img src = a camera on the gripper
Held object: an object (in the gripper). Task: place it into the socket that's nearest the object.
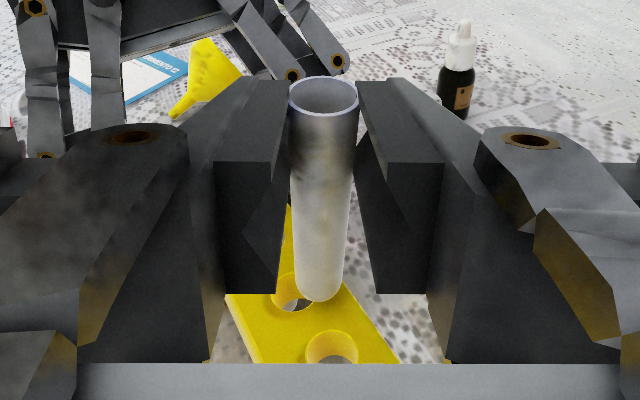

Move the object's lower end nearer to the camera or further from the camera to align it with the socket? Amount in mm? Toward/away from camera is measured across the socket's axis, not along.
further, 3.2 mm
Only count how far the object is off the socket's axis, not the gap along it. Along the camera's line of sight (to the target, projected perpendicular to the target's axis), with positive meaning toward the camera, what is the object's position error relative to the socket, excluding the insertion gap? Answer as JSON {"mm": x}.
{"mm": 3.2}
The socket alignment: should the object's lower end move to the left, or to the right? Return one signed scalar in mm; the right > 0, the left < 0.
-8.5
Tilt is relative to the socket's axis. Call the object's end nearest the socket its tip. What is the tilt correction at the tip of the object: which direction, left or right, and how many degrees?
Right, 5°
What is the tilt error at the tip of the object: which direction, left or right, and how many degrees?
Left, 5°
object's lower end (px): (318, 287)
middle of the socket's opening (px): (294, 291)
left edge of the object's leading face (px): (299, 290)
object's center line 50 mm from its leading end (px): (321, 180)
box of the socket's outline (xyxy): [272, 272, 316, 311]
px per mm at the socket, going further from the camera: 2.4
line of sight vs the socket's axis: 34 degrees
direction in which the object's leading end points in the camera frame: [-0.02, 0.71, 0.71]
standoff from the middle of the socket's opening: 4.2 mm
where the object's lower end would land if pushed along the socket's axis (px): (319, 294)
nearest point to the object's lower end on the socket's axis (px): (292, 284)
